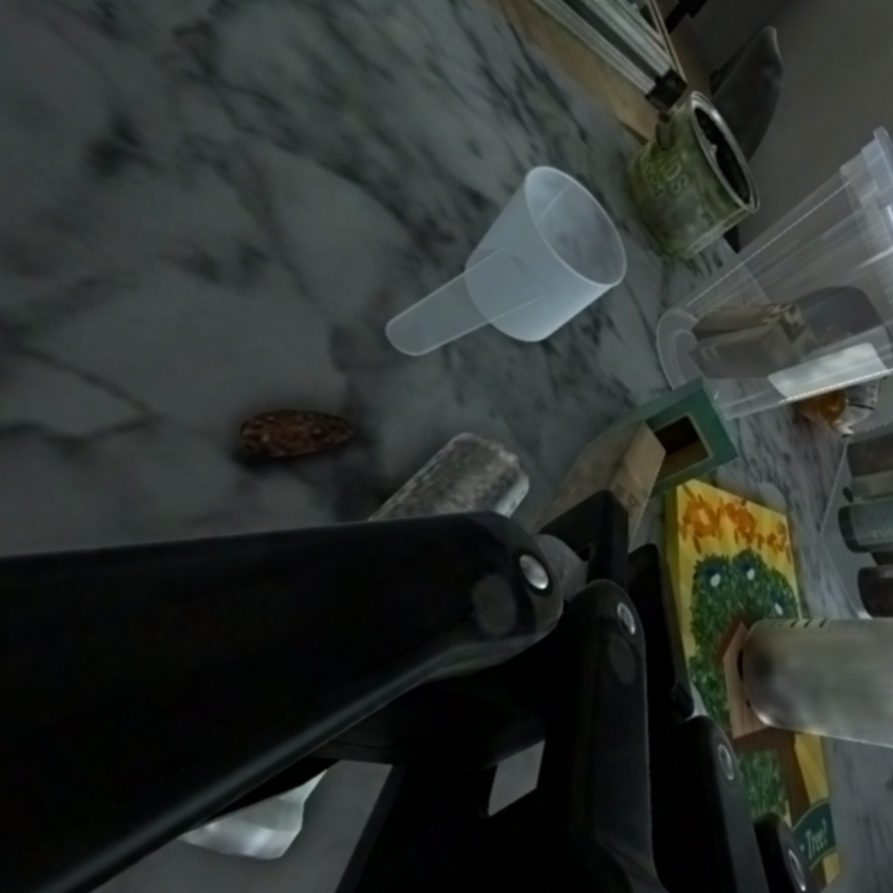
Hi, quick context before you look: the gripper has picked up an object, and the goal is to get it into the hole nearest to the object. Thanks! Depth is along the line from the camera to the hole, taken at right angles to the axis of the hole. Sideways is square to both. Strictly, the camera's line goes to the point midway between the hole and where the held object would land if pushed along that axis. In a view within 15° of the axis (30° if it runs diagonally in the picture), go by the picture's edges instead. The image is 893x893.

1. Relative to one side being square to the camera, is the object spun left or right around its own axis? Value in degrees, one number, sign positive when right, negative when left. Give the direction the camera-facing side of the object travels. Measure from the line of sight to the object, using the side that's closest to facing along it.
32
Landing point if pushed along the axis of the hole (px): x=629, y=440
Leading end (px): x=625, y=447
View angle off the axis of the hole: 17°
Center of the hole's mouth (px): x=664, y=453

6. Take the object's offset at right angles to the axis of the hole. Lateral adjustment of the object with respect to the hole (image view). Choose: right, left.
Right

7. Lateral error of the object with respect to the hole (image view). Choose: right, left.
Left

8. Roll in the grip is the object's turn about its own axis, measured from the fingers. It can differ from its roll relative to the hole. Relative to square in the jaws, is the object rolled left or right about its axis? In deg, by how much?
0°

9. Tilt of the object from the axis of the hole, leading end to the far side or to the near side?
Near side
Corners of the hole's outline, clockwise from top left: x=620, y=449, x=687, y=414, x=710, y=456, x=642, y=489
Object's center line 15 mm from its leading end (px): x=611, y=475
